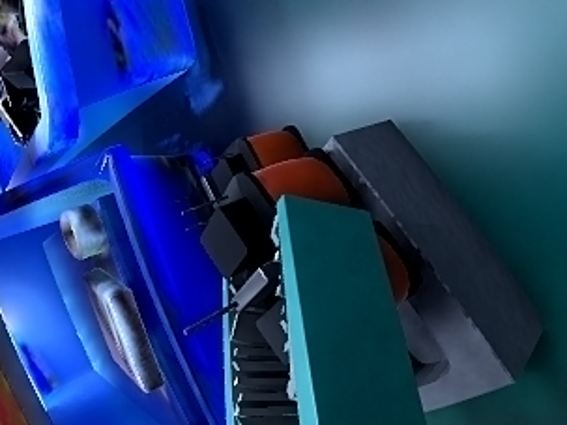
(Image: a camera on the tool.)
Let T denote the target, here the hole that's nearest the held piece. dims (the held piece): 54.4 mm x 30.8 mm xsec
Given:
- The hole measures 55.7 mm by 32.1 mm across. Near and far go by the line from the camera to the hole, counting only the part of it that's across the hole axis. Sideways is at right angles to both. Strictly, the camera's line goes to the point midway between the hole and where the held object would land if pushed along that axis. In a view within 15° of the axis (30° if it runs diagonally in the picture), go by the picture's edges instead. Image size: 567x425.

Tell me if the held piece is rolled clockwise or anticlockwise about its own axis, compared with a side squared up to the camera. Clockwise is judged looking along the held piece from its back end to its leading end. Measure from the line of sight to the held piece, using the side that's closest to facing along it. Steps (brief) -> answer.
Across its leading end, its midline runs from [295, 169] to [397, 304]
Square to the camera, that would run from [302, 162] to [388, 308]
So it's rolled about 9° anticlockwise
Answer: Anticlockwise
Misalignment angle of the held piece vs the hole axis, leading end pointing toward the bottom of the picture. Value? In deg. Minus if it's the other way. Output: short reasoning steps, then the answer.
Leading end at [345, 235]
50 mm back along its center line: [213, 310]
If it were straight, that would be at [212, 307]
The difference has a component of 3.0 px toward the bottom of the picture
At about 4.2 px/mm, that's 3.0 / 4.2 = 0.7 mm
Its back end leans asin(0.7 / 50) = 1° that way, so its leading end points toward the top of the picture
Answer: -1
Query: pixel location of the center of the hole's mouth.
[379, 321]
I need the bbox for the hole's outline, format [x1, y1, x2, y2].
[316, 242, 448, 389]
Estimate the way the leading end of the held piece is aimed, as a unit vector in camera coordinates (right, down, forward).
[0.69, -0.28, 0.67]
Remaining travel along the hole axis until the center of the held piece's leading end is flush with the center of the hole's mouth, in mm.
4.9 mm
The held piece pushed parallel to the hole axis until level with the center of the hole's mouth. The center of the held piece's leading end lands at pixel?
[355, 229]
